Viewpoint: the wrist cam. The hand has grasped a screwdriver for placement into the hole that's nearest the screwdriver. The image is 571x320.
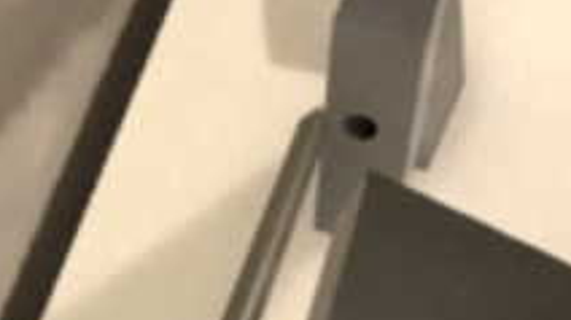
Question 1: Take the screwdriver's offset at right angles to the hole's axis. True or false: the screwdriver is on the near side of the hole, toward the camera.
True
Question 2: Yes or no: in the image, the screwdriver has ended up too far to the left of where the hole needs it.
Yes
